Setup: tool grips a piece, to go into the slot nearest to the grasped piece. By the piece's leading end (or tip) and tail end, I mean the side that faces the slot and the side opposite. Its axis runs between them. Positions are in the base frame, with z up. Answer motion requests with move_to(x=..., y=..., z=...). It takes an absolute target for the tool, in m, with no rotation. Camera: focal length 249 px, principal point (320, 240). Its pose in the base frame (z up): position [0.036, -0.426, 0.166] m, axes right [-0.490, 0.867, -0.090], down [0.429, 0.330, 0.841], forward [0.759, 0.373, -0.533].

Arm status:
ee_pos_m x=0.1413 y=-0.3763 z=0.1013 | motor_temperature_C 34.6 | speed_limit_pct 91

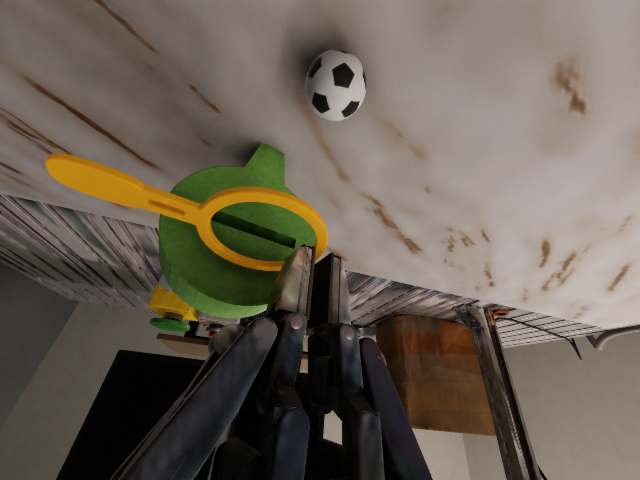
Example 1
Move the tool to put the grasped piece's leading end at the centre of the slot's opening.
move_to(x=0.1443, y=-0.3792, z=0.0752)
